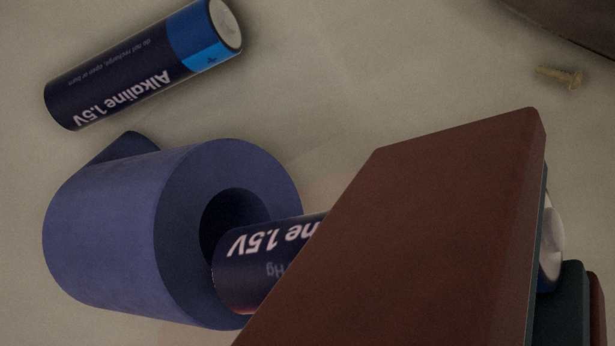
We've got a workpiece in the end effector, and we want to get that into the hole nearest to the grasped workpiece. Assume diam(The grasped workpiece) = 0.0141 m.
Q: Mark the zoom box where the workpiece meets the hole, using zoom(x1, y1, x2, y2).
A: zoom(20, 56, 310, 346)
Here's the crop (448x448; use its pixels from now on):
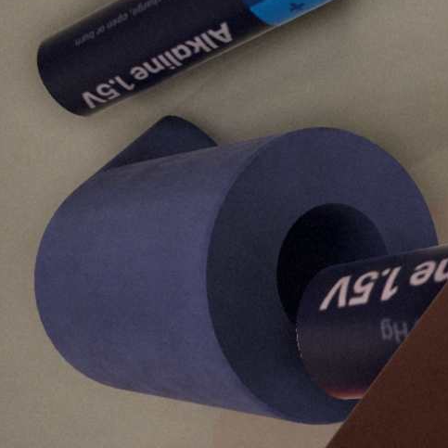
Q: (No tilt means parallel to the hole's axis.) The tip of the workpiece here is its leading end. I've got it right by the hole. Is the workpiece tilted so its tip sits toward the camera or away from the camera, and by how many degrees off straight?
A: Tip toward the camera, 9°
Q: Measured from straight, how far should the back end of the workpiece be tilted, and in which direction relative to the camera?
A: 9°, toward the camera
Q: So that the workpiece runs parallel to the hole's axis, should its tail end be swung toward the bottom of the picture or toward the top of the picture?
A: down
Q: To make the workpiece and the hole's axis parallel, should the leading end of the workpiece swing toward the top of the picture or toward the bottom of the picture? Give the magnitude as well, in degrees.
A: 8 deg up
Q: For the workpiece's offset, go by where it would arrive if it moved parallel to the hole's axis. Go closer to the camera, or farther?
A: Farther.
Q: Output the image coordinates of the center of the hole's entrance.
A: x=336, y=273
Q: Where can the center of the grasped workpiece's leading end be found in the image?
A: x=340, y=331
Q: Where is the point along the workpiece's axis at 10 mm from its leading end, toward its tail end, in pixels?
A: x=414, y=322
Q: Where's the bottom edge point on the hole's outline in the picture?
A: x=333, y=345
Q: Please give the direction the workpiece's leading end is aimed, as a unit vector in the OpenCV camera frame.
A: [-0.80, 0.19, 0.57]
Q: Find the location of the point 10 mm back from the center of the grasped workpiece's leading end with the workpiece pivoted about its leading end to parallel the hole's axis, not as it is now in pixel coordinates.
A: x=403, y=335
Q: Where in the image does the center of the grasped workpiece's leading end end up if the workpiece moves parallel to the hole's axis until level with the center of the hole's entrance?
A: x=298, y=328
